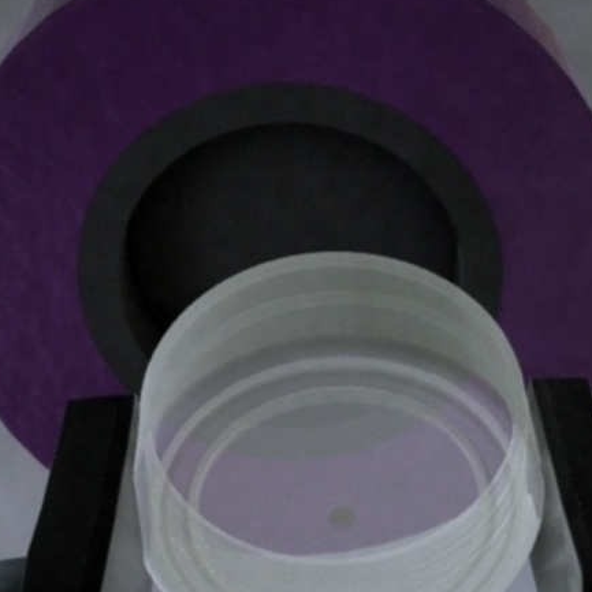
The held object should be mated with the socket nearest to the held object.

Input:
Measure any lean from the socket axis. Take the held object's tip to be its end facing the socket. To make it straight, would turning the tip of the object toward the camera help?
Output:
No
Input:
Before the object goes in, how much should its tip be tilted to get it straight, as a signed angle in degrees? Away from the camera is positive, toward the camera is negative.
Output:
+3°
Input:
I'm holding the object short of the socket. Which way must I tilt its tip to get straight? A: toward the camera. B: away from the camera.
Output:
B
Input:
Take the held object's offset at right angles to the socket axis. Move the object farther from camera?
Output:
Yes
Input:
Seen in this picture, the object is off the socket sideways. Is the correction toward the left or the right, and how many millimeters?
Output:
Toward the left, 5.2 mm
